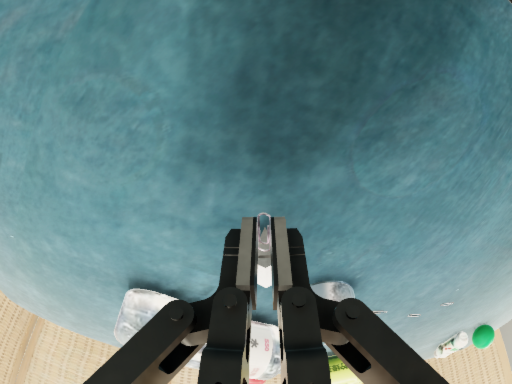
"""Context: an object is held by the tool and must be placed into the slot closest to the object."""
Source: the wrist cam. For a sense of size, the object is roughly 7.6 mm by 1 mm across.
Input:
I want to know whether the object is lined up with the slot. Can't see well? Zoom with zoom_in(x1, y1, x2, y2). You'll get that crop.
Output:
zoom_in(210, 210, 310, 310)
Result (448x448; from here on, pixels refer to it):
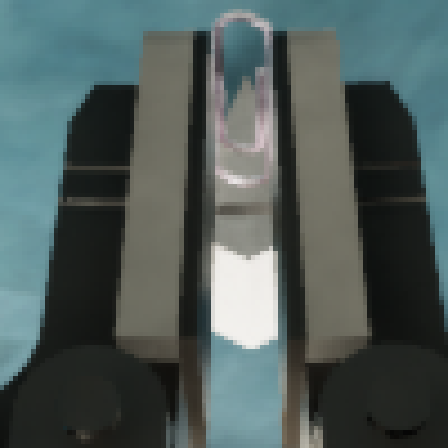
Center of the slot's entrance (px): (248, 209)
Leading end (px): (242, 183)
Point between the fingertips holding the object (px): (243, 139)
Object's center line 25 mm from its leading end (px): (239, 39)
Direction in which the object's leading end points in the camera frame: [0.04, 0.76, 0.65]
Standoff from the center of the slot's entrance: 15 mm
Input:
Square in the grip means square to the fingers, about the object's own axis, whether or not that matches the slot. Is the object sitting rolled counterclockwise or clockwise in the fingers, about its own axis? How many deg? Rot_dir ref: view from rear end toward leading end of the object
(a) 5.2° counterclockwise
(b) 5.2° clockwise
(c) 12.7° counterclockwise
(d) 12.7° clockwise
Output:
d
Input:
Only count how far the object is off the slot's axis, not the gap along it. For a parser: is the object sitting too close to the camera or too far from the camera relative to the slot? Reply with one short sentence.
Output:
It is too close to the camera.
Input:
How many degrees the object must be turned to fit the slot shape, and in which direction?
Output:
12.7° counterclockwise
